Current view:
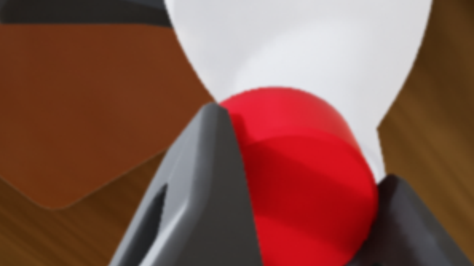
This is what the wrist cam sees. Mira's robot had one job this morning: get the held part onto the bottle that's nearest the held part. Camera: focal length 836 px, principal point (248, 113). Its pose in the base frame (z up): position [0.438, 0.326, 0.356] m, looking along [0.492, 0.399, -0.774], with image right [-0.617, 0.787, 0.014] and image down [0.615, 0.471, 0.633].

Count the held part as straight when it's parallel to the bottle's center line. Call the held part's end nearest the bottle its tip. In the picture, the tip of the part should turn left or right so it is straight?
right

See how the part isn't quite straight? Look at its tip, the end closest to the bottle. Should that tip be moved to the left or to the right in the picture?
Right

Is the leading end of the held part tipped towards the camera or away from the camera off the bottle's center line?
Away

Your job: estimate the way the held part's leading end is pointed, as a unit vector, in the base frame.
[0.26, 0.04, -0.97]

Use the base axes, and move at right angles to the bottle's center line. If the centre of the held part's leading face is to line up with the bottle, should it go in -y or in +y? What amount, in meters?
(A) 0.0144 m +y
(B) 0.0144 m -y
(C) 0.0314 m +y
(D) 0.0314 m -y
A

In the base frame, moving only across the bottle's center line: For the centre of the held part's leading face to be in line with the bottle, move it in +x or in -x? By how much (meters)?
+x, 0.0024 m

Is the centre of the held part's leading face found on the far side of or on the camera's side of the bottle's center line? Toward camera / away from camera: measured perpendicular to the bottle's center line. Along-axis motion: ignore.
Camera's side

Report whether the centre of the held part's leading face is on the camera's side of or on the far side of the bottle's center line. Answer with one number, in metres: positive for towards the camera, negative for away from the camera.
+0.0117

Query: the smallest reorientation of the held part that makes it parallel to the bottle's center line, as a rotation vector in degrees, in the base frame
[-2, 15, 0]

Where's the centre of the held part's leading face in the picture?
(268, 168)

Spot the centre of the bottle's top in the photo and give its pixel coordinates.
(319, 183)

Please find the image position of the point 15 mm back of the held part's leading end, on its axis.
(283, 215)

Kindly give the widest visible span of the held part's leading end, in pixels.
181 px

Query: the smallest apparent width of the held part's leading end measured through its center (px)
155 px

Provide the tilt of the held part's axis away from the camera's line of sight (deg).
31°

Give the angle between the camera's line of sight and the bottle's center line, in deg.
44°

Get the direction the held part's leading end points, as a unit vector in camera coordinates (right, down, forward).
[-0.14, -0.44, 0.89]

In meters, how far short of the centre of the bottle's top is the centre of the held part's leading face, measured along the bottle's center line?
0.0071 m

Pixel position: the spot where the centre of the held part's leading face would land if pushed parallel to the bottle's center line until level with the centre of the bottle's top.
(267, 140)

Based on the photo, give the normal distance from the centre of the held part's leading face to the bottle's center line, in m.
0.0146 m
